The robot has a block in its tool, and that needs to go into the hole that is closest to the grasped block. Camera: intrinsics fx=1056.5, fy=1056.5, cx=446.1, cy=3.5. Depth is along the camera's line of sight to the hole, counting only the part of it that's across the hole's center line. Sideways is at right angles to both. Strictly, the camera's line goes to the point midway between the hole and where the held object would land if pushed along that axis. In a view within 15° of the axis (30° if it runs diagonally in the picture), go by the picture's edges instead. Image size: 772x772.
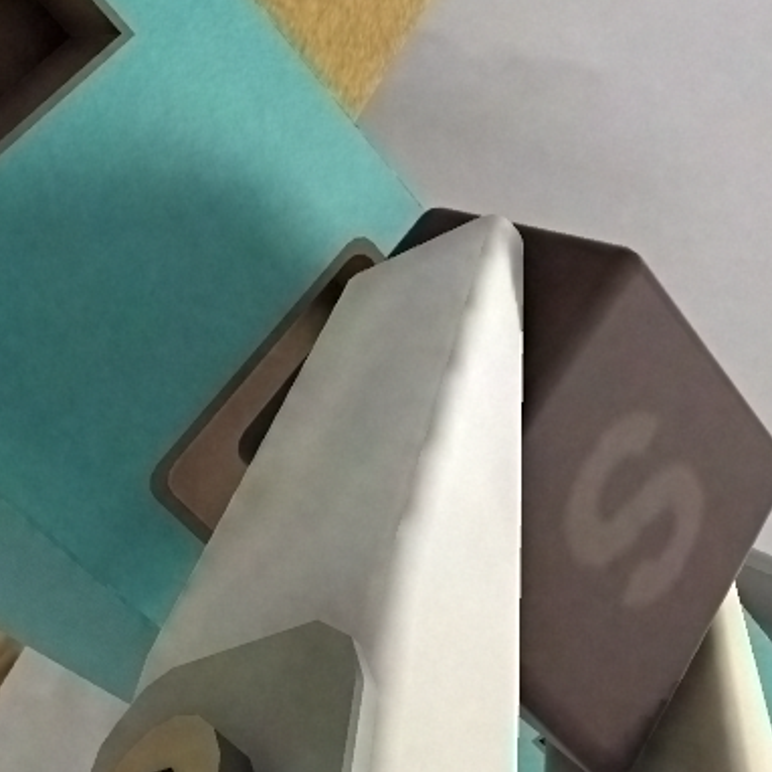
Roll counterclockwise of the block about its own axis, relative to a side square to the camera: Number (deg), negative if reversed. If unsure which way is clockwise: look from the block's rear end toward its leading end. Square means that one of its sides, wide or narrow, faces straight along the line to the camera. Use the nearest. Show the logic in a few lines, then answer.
Across its leading end, its midline runs from (321, 539) to (505, 294)
Square to the camera, that would run from (351, 559) to (480, 272)
So it's rolled about 16° clockwise
Answer: -16
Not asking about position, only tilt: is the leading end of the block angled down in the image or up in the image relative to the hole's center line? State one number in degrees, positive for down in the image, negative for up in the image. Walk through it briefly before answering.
Leading end at (419, 409)
30 mm back along its center line: (618, 510)
If it were straight, that would be at (620, 507)
The difference has a component of 3.7 px down in the image
At about 12.83 px/mm, that's 3.7 / 12.83 = 0.3 mm
Its rear end leans asin(0.3 / 30) = 1° that way, so its leading end points up in the image
Answer: -1
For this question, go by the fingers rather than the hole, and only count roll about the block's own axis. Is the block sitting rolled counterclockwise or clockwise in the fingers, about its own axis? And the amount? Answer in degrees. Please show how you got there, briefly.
Across its leading end, its midline runs from (321, 539) to (505, 294)
Square in the fingers, that would run from (320, 539) to (506, 295)
So it's rolled about 1° counterclockwise
Answer: 1° counterclockwise
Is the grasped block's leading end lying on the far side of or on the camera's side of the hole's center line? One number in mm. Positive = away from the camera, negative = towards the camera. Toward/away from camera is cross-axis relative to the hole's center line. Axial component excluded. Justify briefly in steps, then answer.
Leading end at (419, 409), hole at (350, 445)
Gap along the axis ≈ 18.1 mm
Pushed straight in, it lands at (335, 368)
Its miss has a component of 48.0 px towards the camera
Scale that way ≈ 6.89 px/mm
Offset = 48.0 / 6.89 = 7.0 mm
Answer: -7.0
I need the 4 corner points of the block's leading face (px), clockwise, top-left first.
(427, 198), (576, 381), (410, 626), (222, 443)
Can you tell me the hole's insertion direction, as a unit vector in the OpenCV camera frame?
[-0.58, 0.04, 0.82]
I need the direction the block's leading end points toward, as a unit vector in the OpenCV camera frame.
[-0.57, 0.04, 0.82]
